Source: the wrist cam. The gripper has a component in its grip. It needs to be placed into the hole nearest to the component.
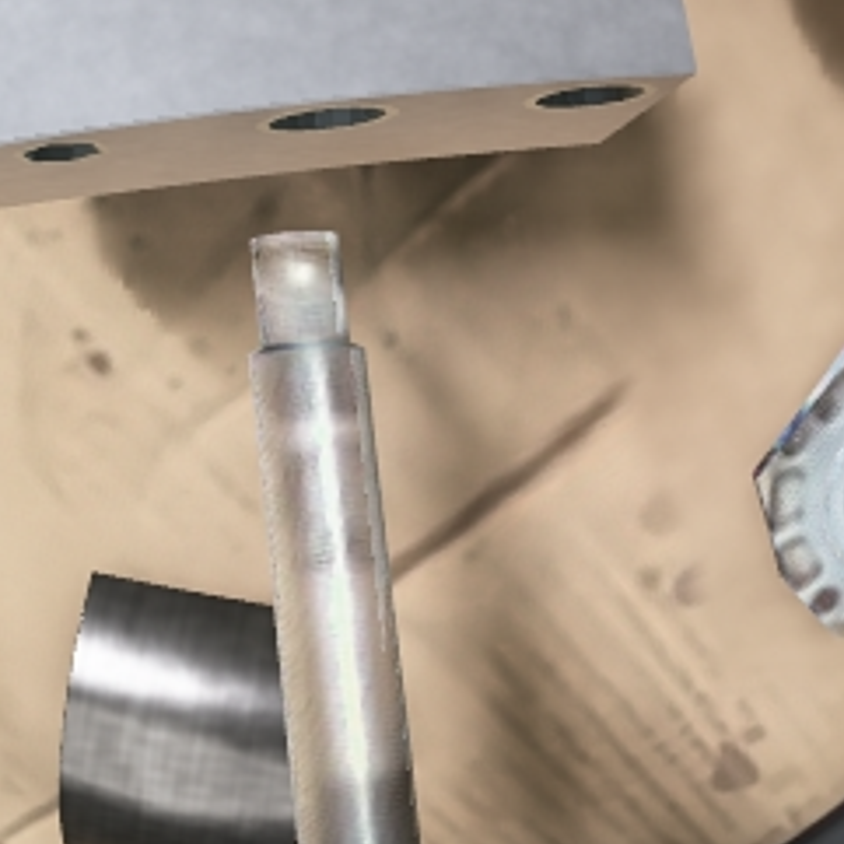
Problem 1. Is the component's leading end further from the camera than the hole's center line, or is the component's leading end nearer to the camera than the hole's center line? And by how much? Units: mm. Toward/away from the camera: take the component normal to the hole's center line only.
Nearer, 2 mm
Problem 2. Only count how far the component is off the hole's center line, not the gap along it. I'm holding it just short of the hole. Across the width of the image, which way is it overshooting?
To the left.
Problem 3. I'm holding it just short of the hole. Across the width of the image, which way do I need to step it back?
To the right.
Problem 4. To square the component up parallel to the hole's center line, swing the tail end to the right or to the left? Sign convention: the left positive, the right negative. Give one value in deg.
0.5
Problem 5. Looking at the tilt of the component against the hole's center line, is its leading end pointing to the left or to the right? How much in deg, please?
Left, 0.5°
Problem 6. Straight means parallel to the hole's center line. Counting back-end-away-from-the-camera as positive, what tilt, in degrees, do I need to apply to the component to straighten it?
3.8 degrees
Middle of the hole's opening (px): x=327, y=119
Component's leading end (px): x=293, y=235
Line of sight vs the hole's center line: 76.8°
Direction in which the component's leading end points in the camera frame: [-0.10, -0.99, 0.09]
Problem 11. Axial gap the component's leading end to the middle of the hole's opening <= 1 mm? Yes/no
No
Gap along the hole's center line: 17 mm
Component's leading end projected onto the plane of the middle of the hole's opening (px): x=281, y=121
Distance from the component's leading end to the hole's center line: 7 mm
